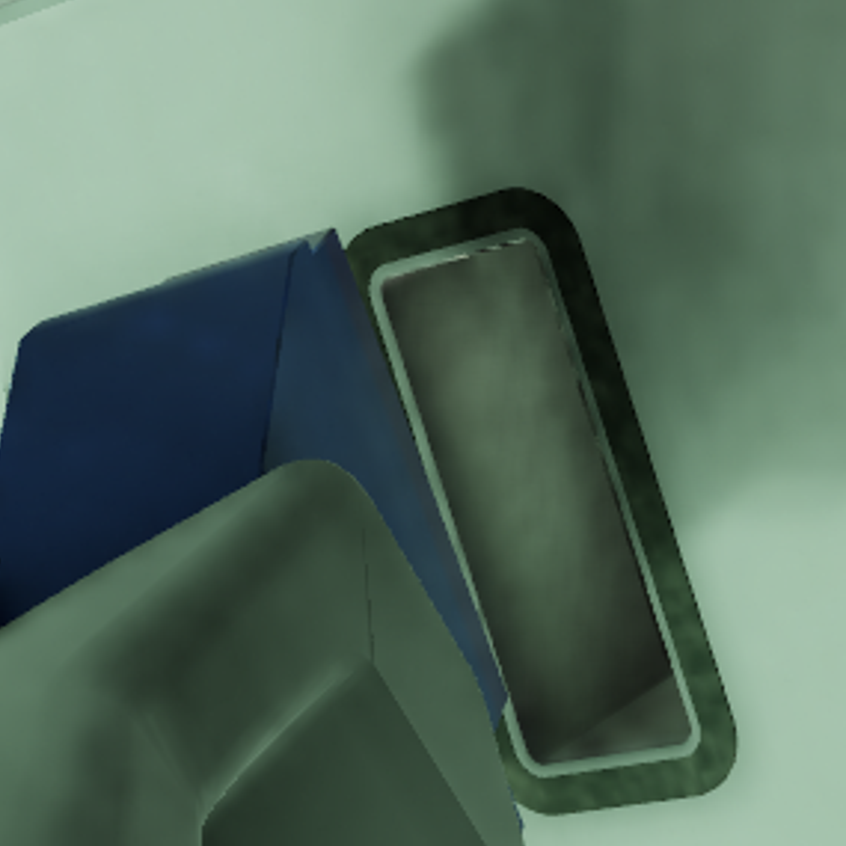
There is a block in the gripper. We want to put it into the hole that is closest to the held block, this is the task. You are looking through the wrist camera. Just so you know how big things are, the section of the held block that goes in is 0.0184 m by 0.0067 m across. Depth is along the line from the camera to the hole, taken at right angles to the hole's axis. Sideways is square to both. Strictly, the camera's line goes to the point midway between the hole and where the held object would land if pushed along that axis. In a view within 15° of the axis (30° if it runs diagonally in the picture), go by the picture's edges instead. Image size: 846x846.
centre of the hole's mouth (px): (529, 505)
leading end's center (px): (336, 489)
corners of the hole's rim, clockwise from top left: (379, 283), (525, 242), (685, 735), (532, 759)
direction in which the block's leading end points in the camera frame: [0.20, -0.16, 0.97]
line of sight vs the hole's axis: 37 deg
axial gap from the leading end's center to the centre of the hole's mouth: 9 mm
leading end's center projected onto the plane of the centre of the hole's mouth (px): (466, 426)
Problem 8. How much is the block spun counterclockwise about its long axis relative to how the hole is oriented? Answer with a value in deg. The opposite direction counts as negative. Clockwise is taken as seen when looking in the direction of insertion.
-1
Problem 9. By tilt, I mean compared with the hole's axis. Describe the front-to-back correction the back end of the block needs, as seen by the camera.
Leaning away from the camera
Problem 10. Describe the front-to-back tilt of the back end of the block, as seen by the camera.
Leaning toward the camera
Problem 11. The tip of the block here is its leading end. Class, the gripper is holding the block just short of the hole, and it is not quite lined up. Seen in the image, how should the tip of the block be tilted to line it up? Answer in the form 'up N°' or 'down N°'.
down 11°
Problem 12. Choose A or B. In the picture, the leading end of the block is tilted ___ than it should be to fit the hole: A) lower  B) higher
B
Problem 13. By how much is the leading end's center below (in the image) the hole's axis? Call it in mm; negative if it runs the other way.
-4
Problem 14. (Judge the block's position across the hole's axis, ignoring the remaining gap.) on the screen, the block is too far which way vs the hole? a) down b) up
b
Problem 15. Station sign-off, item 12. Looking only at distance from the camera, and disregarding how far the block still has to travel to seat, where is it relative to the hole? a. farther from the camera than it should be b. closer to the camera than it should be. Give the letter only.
a
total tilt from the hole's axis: 24 deg
